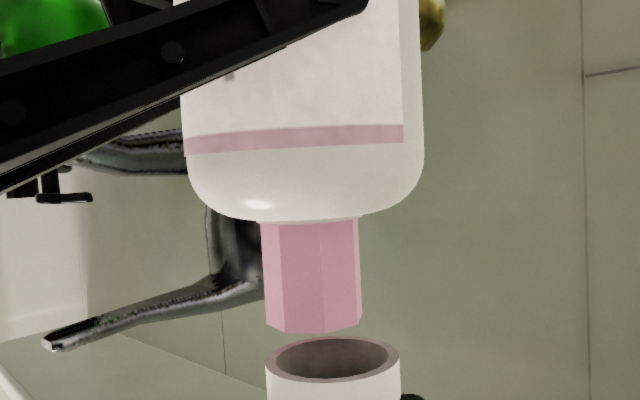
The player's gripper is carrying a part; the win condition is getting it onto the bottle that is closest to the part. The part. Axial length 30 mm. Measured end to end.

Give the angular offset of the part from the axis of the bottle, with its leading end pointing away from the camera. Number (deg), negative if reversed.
1
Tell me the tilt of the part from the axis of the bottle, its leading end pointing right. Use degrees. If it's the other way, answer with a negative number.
0
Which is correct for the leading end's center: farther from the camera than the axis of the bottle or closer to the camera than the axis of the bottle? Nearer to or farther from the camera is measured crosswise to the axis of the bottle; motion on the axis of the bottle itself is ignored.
Closer
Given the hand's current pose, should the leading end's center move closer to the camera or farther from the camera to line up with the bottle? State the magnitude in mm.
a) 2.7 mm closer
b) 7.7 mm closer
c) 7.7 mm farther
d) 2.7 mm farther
c
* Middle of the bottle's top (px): x=315, y=318
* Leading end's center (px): x=331, y=356
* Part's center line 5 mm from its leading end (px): x=333, y=384
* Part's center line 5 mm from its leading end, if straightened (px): x=333, y=383
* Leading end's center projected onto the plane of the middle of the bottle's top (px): x=330, y=330
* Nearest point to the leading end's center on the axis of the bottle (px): x=316, y=342
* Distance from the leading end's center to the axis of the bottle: 8.1 mm
